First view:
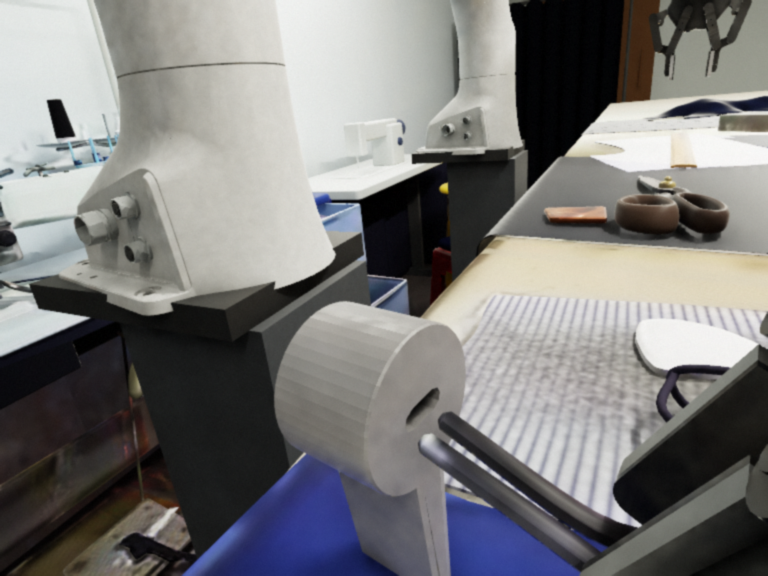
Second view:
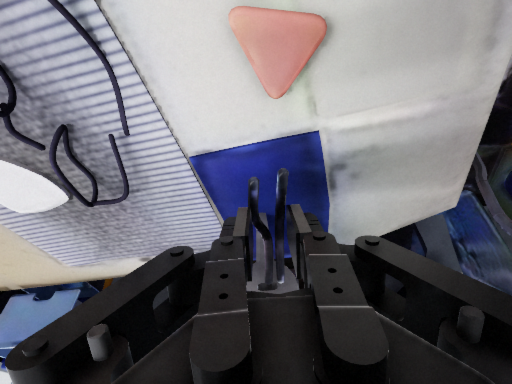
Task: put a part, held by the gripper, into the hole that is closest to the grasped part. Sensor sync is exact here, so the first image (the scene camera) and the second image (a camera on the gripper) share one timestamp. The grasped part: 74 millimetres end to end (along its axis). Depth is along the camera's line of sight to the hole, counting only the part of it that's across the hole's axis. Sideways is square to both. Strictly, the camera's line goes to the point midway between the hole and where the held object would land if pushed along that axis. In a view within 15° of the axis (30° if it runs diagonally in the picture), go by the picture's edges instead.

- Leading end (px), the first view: (430, 427)
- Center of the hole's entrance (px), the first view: (423, 409)
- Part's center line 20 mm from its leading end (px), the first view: (520, 494)
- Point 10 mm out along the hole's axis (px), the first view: (465, 424)
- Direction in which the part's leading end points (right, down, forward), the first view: [-0.76, -0.47, 0.45]
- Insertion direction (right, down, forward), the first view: [-0.78, -0.15, 0.60]
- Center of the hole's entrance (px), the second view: (267, 286)
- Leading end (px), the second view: (274, 283)
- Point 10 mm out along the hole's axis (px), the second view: (267, 278)
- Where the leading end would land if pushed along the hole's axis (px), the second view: (274, 286)
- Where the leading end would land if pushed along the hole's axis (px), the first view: (411, 419)

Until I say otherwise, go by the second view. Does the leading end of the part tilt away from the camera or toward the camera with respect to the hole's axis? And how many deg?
20° toward

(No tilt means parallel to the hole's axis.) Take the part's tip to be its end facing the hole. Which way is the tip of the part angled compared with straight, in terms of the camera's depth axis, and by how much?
Toward the camera, 20°

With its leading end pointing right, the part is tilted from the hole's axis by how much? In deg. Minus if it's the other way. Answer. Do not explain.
0

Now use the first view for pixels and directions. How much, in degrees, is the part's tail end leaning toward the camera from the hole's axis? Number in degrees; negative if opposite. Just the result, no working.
-14

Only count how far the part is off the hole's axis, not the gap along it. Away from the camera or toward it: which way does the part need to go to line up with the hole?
away

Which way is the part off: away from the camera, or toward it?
toward

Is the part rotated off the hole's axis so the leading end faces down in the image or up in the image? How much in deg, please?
15° up

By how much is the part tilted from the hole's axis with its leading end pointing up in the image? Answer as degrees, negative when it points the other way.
15
